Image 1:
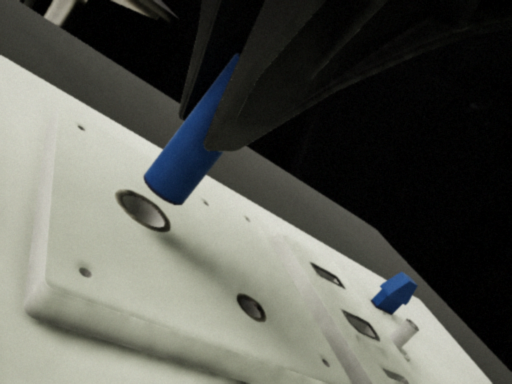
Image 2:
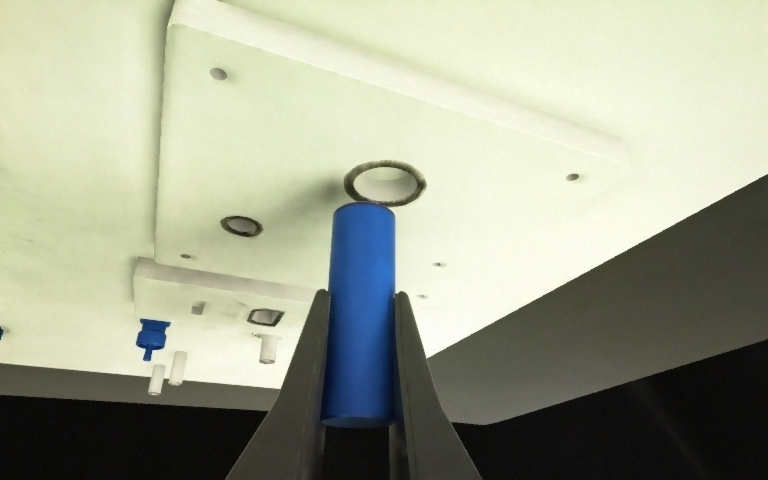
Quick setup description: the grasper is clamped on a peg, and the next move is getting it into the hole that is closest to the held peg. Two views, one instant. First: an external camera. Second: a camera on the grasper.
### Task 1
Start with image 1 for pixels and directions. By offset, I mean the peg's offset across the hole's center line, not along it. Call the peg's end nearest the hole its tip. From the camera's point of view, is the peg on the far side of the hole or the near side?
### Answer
The near side
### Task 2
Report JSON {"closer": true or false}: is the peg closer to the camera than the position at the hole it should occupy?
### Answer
{"closer": true}
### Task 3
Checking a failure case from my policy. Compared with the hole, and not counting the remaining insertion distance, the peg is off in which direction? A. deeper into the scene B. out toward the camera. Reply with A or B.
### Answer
B
